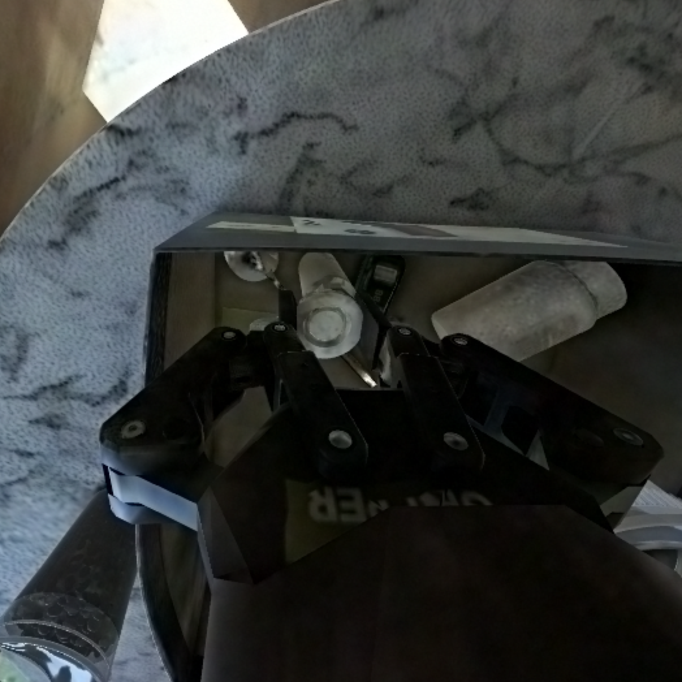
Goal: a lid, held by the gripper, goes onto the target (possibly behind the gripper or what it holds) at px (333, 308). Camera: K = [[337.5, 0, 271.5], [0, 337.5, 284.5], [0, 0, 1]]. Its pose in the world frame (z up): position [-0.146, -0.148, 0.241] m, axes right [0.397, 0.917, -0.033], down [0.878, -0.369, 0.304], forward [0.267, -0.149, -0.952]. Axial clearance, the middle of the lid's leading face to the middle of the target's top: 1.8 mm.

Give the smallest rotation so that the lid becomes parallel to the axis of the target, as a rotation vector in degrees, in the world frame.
[1, -5, 0]
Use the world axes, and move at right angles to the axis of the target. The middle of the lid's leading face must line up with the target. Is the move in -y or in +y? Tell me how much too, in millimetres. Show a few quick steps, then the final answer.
Move right ≈ 5.9 mm, along [0.07, 1.00, 0.00]
Move away from the camera ≈ -0.6 mm, along [1.00, -0.07, 0.00]
y: 5.9 × 1.0 + -0.6 × -0.07 = 5.9 mm
Answer: +y, 5.9 mm
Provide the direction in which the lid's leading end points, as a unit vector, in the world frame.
[-0.09, -0.01, -1.00]
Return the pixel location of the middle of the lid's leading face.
[322, 314]
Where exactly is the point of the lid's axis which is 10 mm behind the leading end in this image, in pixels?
[325, 324]
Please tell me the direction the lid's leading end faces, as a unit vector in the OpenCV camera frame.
[-0.01, -0.38, 0.93]
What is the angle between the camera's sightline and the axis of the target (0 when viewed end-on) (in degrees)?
23°
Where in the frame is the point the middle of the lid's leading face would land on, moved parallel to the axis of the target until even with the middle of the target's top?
[322, 313]
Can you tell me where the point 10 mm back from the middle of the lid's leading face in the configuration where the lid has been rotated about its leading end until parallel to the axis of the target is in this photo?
[325, 323]
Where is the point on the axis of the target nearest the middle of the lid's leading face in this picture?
[333, 310]
